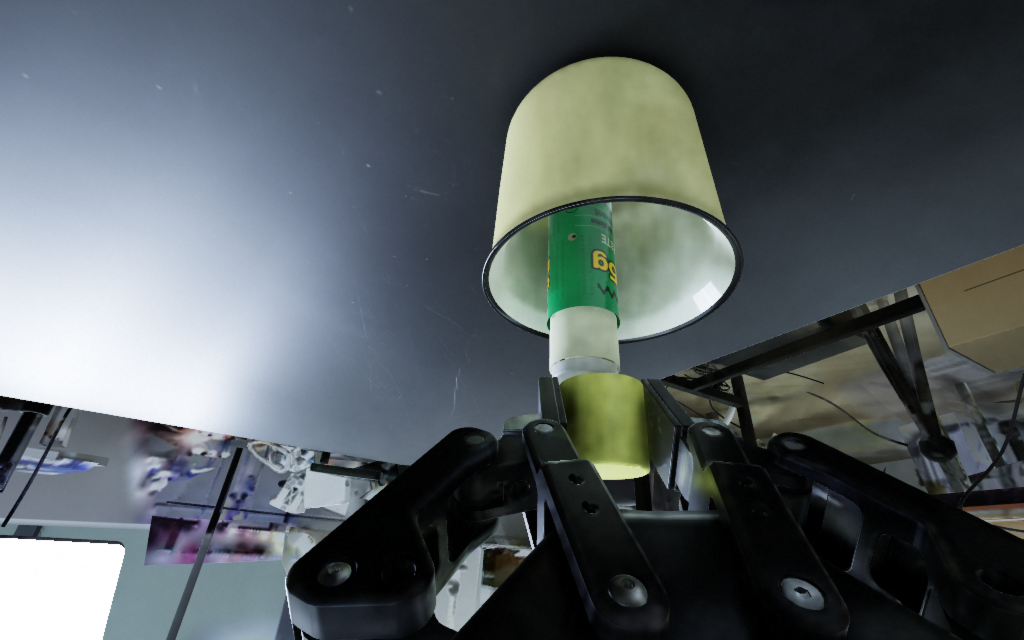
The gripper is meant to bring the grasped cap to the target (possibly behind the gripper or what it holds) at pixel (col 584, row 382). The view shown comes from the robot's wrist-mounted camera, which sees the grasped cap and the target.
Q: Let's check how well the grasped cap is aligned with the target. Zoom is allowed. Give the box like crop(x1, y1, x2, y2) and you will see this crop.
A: crop(500, 310, 700, 510)
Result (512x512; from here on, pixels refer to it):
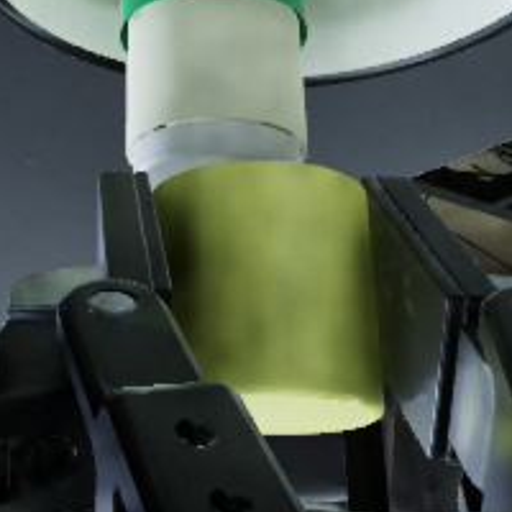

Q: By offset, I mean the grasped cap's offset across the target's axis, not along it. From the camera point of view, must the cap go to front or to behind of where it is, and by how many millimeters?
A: To behind, 5.3 mm

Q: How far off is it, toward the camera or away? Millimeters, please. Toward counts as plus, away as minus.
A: +5.3 mm

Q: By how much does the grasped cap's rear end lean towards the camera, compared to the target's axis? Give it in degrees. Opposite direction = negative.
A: -1

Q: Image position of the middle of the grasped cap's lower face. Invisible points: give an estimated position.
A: (256, 199)

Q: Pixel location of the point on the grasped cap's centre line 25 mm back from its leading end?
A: (264, 379)

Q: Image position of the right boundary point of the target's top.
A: (303, 185)

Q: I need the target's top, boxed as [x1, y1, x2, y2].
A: [134, 153, 302, 215]

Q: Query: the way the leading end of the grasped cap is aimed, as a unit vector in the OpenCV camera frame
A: [0.05, -0.88, 0.47]

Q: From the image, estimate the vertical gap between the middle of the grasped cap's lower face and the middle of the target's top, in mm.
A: 4.2 mm

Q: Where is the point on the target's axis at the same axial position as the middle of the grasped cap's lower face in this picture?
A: (217, 212)

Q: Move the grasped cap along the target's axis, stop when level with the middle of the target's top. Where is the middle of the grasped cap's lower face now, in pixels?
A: (255, 171)

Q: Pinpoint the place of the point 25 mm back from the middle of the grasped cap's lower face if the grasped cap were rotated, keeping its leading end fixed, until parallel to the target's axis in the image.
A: (263, 378)
